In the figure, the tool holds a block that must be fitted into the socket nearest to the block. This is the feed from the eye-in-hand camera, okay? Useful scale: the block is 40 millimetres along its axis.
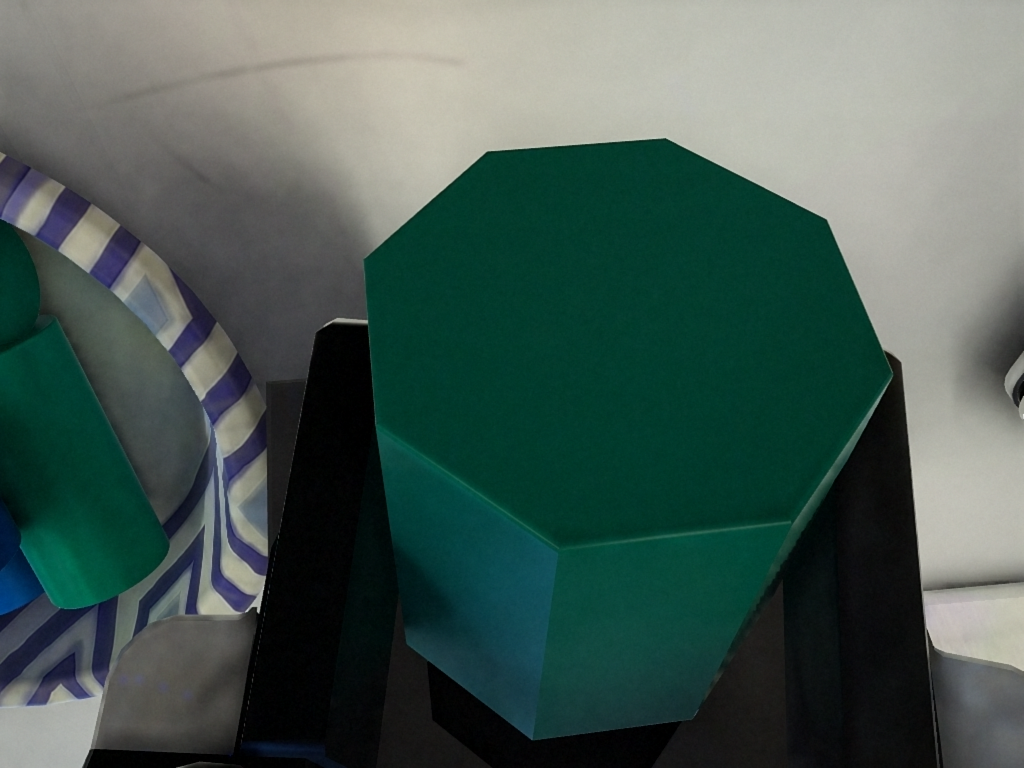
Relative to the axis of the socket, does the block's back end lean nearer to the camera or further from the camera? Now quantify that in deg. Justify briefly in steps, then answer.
If it were straight, the block would be seen about 26° from end-on
It's seen about 27° from end-on
Its back end leans 27 - 26 = 1° further from the camera, so its leading end points nearer to the camera
=> 1° further

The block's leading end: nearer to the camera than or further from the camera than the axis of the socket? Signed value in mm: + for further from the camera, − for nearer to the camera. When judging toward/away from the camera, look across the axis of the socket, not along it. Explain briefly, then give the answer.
Leading end at (578, 554), socket at (561, 647)
Gap along the axis ≈ 47.9 mm
Pushed straight in, it lands at (544, 697)
Its miss has a component of 53.2 px nearer to the camera
Scale that way ≈ 6.74 px/mm
Offset = 53.2 / 6.74 = 7.9 mm
=> -7.9
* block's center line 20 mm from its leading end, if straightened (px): (601, 458)
